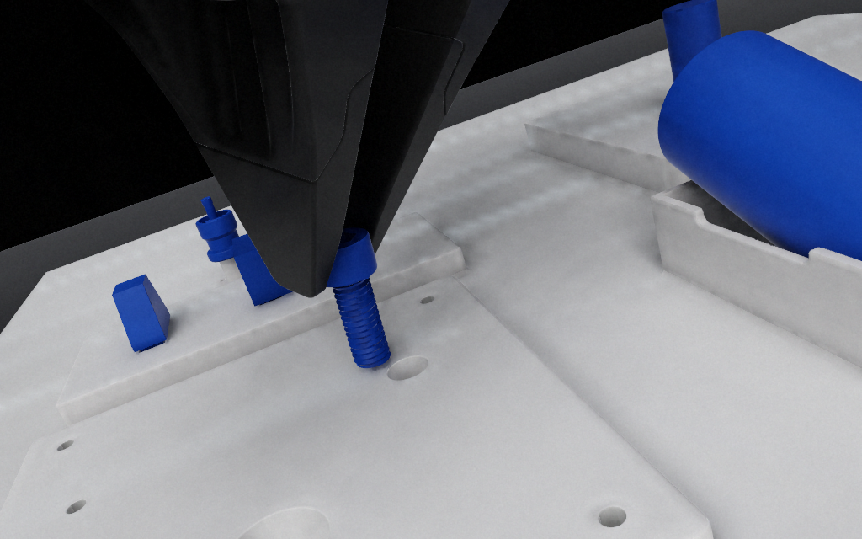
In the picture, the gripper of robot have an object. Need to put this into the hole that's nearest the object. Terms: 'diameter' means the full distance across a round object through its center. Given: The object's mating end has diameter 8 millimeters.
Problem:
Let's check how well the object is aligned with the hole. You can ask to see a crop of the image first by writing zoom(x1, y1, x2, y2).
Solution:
zoom(290, 180, 500, 390)
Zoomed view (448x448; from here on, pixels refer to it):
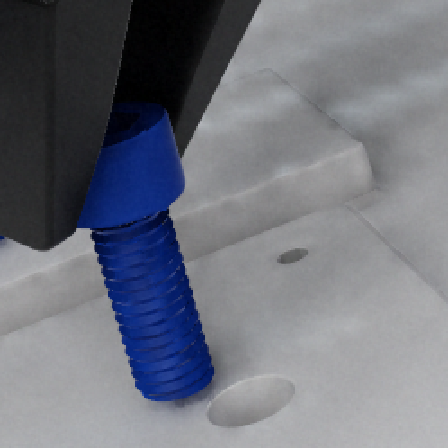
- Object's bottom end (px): (175, 381)
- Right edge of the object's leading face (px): (214, 369)
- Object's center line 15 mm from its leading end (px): (137, 249)
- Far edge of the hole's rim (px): (242, 380)
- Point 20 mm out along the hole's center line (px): (186, 220)
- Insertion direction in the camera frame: [0.28, 0.89, 0.36]
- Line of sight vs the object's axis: 63 degrees
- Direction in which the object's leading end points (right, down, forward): [0.22, 0.90, 0.37]
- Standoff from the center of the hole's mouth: 1.6 mm
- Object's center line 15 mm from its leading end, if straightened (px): (127, 251)
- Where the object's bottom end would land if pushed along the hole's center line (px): (180, 394)
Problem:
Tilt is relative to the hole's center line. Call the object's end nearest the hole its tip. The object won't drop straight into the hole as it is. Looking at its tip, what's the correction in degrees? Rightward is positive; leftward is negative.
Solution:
+4°
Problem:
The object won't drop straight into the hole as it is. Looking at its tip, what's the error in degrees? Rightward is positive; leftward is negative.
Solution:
-4°
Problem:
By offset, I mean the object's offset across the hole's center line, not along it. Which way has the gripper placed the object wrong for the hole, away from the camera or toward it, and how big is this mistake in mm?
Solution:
Away from the camera, 6.3 mm.
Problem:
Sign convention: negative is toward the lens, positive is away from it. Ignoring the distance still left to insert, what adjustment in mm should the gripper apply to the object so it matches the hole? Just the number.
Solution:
-6.3
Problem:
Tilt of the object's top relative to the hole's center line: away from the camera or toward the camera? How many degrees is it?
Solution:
1 degree toward
